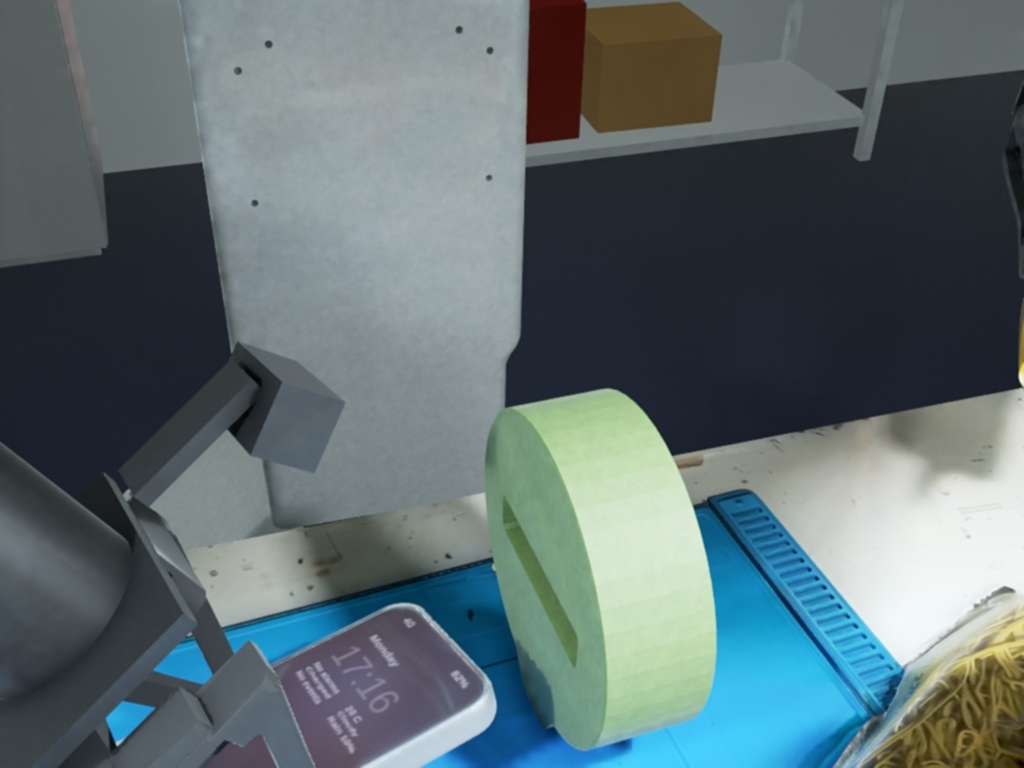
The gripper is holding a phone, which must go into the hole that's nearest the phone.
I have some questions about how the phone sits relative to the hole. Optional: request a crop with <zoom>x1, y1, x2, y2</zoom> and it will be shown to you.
<zoom>190, 258, 700, 768</zoom>
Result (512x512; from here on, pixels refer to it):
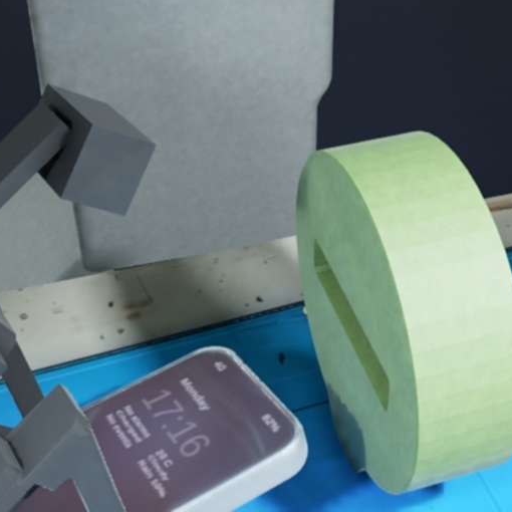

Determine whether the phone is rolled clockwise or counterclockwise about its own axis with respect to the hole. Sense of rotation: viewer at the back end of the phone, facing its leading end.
counterclockwise

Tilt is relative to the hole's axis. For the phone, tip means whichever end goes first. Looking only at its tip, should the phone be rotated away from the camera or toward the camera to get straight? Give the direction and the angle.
Toward the camera, 5°

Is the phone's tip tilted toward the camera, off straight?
No.

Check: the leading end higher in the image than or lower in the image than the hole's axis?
lower

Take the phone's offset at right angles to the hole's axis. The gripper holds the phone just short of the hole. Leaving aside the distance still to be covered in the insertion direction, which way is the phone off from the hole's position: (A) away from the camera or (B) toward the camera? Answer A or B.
A

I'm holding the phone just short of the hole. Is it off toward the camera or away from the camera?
It's off away from the camera.
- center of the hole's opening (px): (348, 320)
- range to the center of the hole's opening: 43.7 cm
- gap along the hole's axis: 34 mm
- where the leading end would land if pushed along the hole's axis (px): (354, 372)
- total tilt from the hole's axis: 14°
